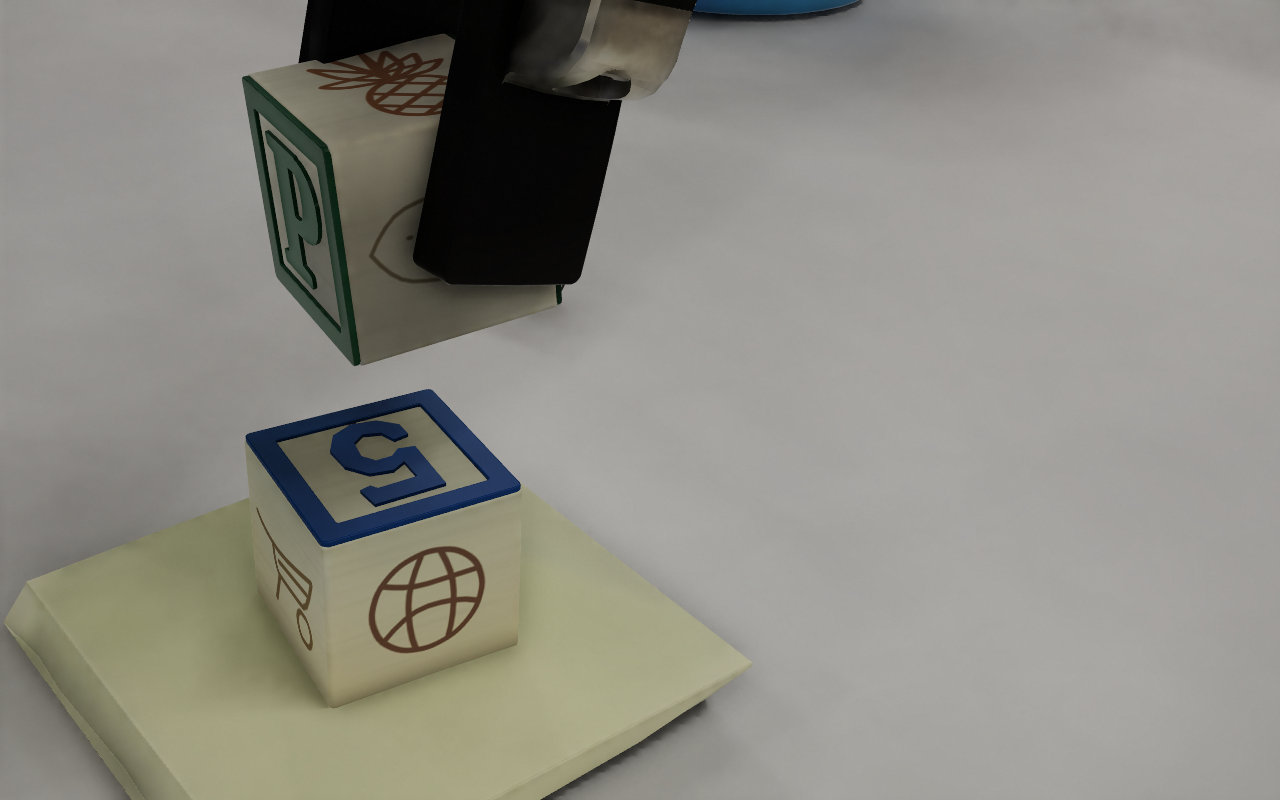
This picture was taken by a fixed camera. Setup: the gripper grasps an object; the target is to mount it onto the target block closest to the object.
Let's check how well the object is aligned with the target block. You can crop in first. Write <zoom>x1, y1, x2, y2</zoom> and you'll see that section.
<zoom>60, 40, 740, 720</zoom>
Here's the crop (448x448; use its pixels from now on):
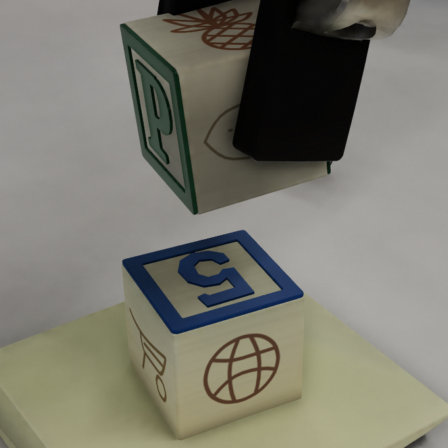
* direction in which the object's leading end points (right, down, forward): [0.02, 0.84, 0.54]
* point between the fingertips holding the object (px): (238, 127)
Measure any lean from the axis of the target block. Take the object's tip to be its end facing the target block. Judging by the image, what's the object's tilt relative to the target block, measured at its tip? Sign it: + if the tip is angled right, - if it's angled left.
5.1°
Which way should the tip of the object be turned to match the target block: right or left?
Left
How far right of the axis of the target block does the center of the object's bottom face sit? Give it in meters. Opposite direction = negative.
0.0054
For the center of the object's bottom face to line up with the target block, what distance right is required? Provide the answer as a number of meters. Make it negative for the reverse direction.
-0.0054
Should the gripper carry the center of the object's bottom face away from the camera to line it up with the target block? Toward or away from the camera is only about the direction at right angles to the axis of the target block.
no
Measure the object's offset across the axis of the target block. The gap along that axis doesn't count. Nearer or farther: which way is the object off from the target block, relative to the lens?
Farther
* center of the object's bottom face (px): (234, 166)
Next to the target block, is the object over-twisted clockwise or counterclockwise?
clockwise
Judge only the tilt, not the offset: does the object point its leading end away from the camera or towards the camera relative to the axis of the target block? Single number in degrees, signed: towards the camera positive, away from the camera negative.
-0.7
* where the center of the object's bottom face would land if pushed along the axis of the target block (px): (236, 260)
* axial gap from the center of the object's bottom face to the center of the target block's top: 0.0231 m
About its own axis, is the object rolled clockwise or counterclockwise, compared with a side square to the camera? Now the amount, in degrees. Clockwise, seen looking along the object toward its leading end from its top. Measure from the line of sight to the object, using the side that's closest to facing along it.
20.8° counterclockwise
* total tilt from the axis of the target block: 5.1°
